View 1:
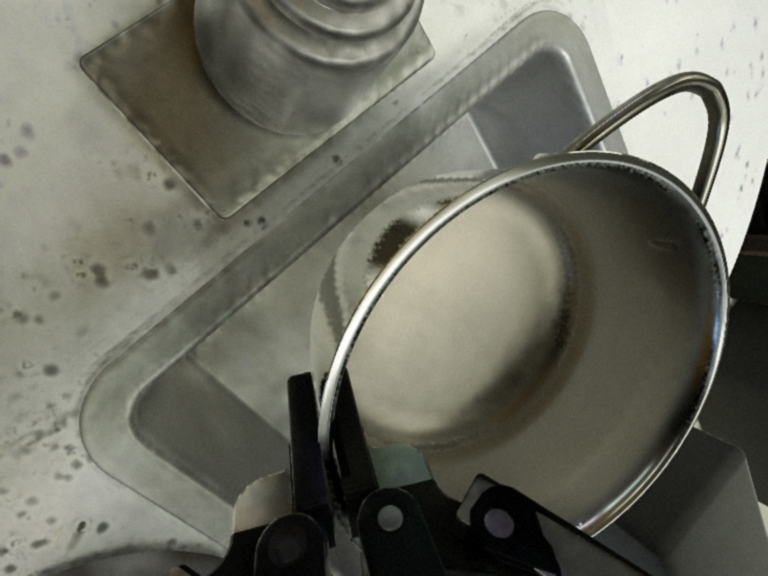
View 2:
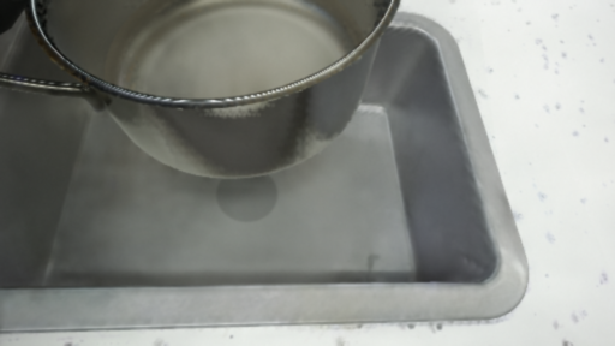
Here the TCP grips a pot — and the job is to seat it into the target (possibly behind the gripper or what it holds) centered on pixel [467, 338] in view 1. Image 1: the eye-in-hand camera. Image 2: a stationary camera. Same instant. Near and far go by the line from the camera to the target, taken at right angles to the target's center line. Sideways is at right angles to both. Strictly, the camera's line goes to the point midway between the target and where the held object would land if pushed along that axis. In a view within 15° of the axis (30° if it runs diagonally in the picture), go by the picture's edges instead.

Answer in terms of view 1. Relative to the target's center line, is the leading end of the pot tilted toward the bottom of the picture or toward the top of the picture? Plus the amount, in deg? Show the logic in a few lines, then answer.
Leading end at [450, 319]
50 mm back along its center line: [528, 380]
If it were straight, that would be at [543, 361]
The difference has a component of 23.6 px toward the bottom of the picture
At about 3.34 px/mm, that's 23.6 / 3.34 = 7.1 mm
Its rear end leans asin(7.1 / 50) = 8° that way, so its leading end points toward the top of the picture
=> Up, 8°
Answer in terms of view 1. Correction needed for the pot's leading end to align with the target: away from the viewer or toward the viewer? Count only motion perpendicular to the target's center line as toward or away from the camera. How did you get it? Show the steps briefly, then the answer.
View 1: leading end at [450, 319], target at [467, 338]
View 2: leading end at [243, 77], target at [249, 121]
Let g be the gap along the axis, d the offset away from view 1's camera, and s the offset downward in view 1
s ≈ -4.5 mm
In view 1 it looks -9.6 mm out along the axis: 0.65 g + 0.76 d + 0.01 s = -9.6
In view 2 it looks 20.8 mm out along the axis: 0.59 g - 0.74 d - 0.32 s = 20.8
Solving: g = 8.2 mm, d = -19.6 mm
=> Away
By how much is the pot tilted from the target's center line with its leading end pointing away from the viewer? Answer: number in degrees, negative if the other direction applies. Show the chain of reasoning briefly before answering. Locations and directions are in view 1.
Leading end at [450, 319]
50 mm back along its center line: [528, 380]
If it were straight, that would be at [543, 361]
The difference has a component of 3.8 px toward the viewer
At about 2.34 px/mm, that's 3.8 / 2.34 = 1.6 mm
Its rear end leans asin(1.6 / 50) = 2° that way, so its leading end points away from the viewer
=> 2
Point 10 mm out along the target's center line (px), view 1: [481, 345]
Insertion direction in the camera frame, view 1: [-0.40, -0.18, 0.90]
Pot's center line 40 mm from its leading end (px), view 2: [229, 9]
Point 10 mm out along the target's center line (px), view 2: [249, 108]
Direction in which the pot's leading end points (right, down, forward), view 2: [-0.01, 0.46, 0.89]
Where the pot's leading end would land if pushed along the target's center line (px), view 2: [243, 89]
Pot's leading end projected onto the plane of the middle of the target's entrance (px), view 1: [440, 314]
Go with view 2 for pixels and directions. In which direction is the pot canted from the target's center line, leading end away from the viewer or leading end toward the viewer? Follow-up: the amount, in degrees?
Away, 1°
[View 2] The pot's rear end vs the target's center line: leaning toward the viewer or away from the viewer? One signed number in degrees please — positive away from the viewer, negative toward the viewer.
-1
